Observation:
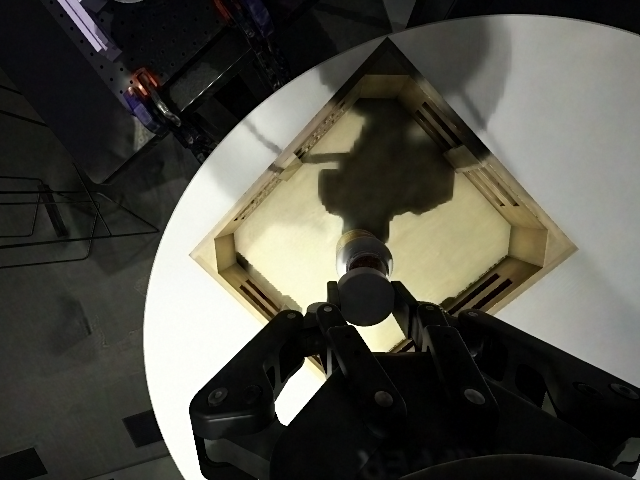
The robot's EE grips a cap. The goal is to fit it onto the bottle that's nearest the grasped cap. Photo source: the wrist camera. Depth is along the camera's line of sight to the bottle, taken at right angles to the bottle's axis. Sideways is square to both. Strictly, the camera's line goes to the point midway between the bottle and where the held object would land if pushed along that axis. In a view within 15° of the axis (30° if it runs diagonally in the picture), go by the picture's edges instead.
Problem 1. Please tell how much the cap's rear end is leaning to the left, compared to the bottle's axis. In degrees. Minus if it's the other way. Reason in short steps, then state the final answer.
Leading end at (362, 293)
10 mm back along its center line: (365, 300)
If it were straight, that would be at (364, 298)
The difference has a component of 0.3 px to the right
At about 1.48 px/mm, that's 0.3 / 1.48 = 0.2 mm
Its rear end leans asin(0.2 / 10) = 1° that way, so its leading end points to the left
So: -1
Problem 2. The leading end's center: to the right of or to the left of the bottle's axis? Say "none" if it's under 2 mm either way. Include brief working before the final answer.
Leading end at (362, 293), bottle at (368, 273)
Gap along the axis ≈ 38.3 mm
Pushed straight on, it lands at (357, 276)
Its miss has a component of 10.9 px to the left
Scale that way ≈ 1.14 px/mm
Offset = 10.9 / 1.14 = 9.6 mm
So: left
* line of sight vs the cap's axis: 29°
